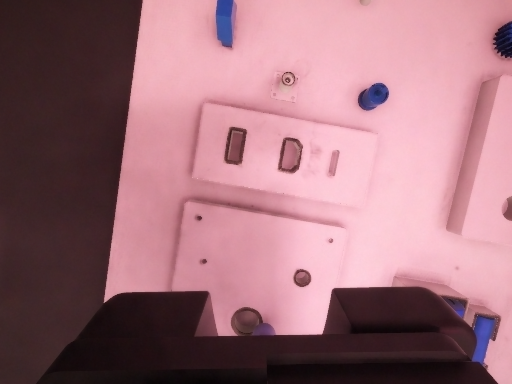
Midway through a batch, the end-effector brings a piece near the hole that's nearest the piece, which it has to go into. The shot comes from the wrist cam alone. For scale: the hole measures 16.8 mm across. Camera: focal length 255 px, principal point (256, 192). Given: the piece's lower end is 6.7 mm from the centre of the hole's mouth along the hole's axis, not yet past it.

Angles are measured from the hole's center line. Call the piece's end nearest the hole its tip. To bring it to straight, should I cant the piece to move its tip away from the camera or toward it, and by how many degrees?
Tip toward the camera, 20.9°
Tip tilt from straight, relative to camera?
20.9° away from the camera.
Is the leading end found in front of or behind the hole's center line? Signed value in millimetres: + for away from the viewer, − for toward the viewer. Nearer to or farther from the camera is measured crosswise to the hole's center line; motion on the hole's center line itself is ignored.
5
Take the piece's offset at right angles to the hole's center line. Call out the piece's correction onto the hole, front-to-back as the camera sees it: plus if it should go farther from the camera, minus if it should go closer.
-5 mm
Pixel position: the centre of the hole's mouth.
(246, 322)
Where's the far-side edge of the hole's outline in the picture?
(247, 334)
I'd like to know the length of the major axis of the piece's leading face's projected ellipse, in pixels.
27 px
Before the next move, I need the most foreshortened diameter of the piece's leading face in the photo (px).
24 px
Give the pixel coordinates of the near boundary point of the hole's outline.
(246, 310)
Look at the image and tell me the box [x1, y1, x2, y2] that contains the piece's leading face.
[252, 322, 276, 349]
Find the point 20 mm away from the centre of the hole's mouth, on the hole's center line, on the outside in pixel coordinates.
(246, 341)
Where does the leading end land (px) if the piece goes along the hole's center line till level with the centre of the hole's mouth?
(263, 329)
